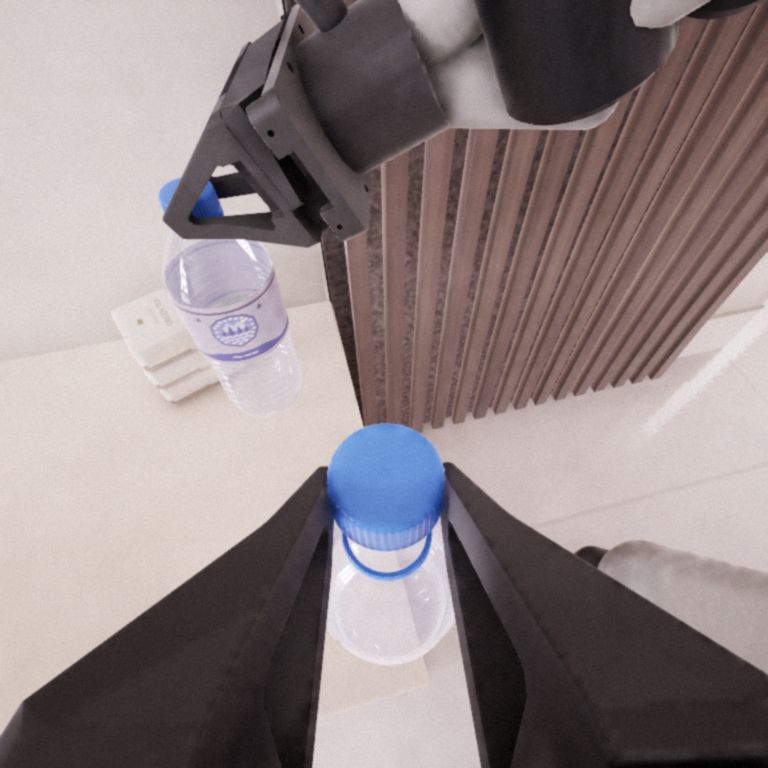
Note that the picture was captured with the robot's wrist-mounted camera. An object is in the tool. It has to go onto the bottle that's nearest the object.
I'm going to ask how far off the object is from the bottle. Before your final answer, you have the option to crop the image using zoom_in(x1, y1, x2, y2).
zoom_in(290, 410, 480, 600)
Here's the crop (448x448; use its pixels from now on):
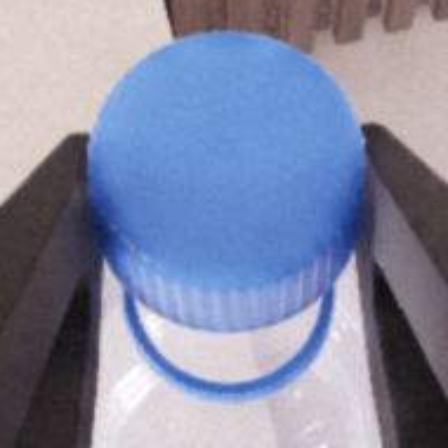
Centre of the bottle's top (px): (227, 259)
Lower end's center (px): (227, 197)
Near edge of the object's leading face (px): (230, 335)
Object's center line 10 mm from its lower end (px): (226, 159)
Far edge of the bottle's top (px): (225, 164)
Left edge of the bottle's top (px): (127, 261)
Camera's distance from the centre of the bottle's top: 13.9 cm
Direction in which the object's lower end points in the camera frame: [0.02, 0.60, 0.80]
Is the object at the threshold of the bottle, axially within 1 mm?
No
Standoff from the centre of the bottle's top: 2.26 cm
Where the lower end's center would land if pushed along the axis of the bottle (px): (228, 260)
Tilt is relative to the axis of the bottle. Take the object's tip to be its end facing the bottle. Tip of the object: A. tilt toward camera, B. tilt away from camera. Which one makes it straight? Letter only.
B
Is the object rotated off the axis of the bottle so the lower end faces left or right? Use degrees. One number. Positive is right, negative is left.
0
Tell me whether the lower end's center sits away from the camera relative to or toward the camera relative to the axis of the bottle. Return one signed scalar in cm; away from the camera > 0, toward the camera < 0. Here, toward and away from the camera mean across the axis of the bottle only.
-0.01
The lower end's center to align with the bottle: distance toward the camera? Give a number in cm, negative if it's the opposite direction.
-0.01
